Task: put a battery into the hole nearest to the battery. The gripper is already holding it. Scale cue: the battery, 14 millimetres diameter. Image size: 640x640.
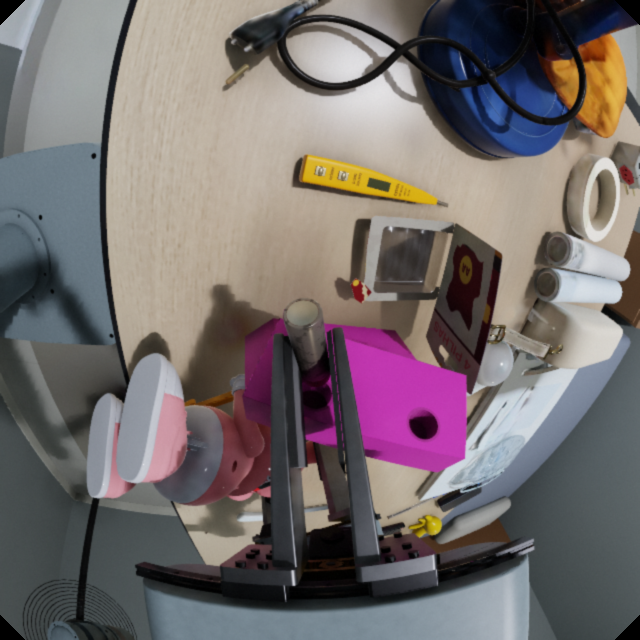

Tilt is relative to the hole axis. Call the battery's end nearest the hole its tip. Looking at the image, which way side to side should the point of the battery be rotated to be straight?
Left
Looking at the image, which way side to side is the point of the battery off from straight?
Right
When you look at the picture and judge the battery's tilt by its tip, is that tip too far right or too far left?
The tip is too far right.
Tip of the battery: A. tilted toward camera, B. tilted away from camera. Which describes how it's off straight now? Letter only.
B
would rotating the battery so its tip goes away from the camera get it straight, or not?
no
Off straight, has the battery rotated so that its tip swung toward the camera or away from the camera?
Away from the camera
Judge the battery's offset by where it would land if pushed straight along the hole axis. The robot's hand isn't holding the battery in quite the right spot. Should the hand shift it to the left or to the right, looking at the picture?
It should shift it to the right.
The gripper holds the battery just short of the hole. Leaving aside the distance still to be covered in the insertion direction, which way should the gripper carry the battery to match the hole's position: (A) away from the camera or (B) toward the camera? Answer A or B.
B
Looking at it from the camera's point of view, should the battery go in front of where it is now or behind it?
front
